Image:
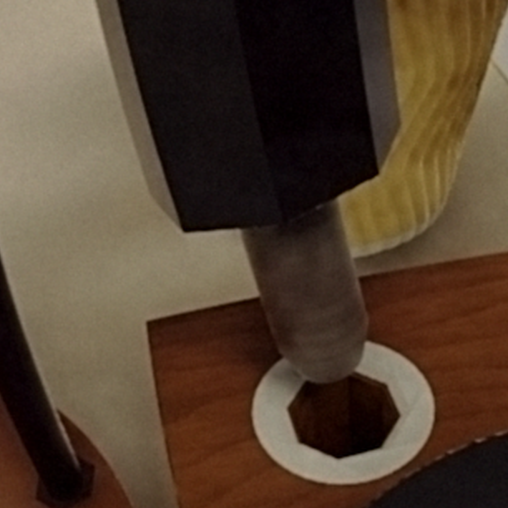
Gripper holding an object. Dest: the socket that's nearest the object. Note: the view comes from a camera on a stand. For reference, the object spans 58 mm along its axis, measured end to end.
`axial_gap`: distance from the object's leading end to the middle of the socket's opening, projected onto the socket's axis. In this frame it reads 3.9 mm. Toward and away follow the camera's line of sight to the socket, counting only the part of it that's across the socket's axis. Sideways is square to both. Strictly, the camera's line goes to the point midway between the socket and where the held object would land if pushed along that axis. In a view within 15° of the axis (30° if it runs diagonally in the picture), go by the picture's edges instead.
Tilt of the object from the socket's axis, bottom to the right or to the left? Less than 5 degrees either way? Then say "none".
right
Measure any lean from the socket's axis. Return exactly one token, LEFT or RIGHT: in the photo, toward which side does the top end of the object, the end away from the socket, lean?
LEFT
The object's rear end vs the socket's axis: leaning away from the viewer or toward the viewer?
away
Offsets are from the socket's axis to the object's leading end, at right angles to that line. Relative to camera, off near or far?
Far
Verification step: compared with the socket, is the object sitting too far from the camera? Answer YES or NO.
YES
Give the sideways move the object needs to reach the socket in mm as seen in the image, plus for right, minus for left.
+1 mm
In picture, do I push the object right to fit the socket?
Yes
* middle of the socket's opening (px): (343, 406)
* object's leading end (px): (331, 360)
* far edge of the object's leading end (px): (332, 335)
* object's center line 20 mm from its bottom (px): (284, 199)
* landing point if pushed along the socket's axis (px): (332, 384)
